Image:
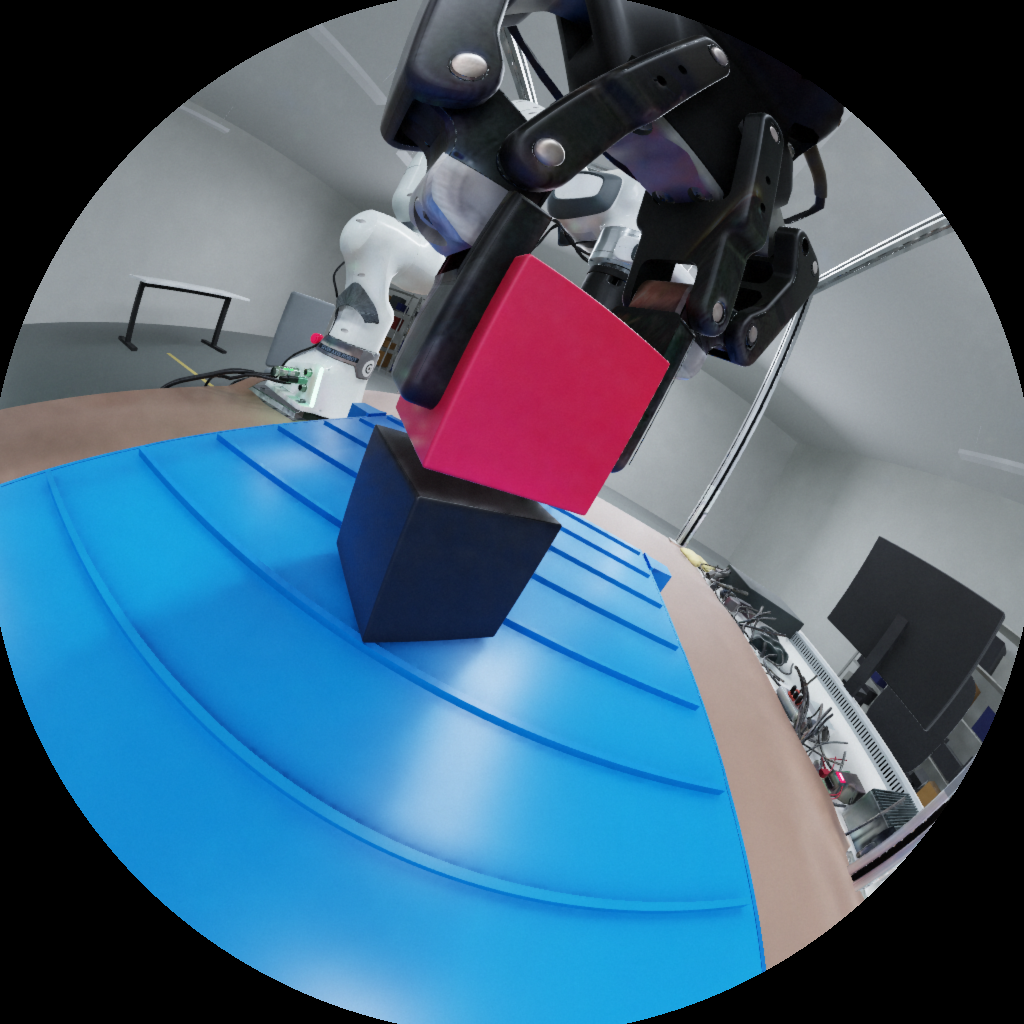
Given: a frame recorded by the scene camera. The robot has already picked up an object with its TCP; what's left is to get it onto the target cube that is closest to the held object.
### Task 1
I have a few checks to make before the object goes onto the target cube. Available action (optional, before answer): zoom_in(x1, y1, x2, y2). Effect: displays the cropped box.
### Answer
zoom_in(300, 240, 640, 580)
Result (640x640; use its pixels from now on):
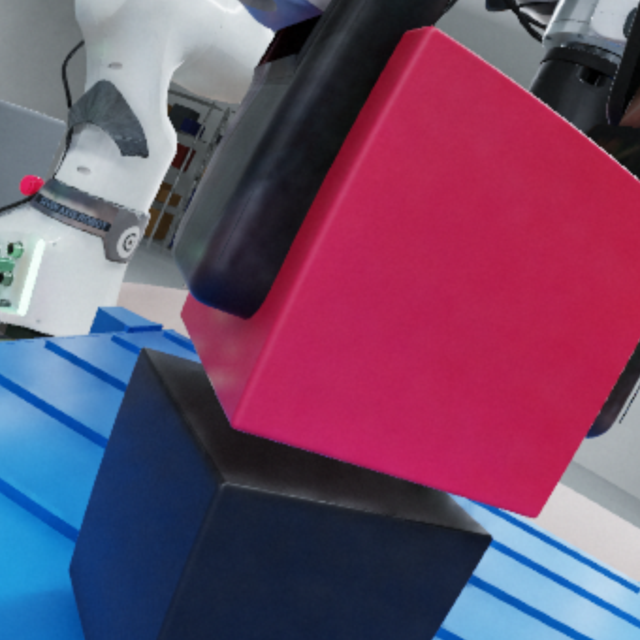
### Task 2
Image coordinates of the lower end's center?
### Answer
x=342, y=408
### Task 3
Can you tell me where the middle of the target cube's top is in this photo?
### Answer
x=309, y=435
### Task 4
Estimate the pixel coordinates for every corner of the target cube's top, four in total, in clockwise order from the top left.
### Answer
x=140, y=343, x=358, y=409, x=498, y=538, x=220, y=483
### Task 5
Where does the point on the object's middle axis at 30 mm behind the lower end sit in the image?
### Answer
x=466, y=167
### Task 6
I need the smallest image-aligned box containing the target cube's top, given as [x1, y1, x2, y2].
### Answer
[140, 343, 498, 538]
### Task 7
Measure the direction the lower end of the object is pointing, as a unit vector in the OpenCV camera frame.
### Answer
[-0.45, 0.83, 0.32]
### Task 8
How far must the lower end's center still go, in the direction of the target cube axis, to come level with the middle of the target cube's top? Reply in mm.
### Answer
5 mm
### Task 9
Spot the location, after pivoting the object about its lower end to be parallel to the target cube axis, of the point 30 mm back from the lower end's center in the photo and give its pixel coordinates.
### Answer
x=466, y=167
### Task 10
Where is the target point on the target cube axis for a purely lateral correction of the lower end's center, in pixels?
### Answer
x=327, y=396
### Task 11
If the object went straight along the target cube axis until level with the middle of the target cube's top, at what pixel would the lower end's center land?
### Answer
x=323, y=447
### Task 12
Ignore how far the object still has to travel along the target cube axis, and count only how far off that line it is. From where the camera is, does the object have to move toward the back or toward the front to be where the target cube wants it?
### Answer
back
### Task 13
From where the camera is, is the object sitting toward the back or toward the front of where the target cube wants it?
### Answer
front
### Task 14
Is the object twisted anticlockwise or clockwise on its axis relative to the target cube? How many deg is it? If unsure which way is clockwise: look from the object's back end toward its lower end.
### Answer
Clockwise, 7 degrees
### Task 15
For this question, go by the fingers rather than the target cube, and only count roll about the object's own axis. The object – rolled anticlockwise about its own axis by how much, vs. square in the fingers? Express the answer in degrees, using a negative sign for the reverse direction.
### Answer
-2
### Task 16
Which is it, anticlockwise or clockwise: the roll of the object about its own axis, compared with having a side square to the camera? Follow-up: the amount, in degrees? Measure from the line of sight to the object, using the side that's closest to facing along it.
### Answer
Anticlockwise, 28 degrees
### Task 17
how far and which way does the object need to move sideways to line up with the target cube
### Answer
2 mm left
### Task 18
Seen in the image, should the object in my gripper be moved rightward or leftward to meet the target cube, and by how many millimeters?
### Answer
Leftward, 2 mm
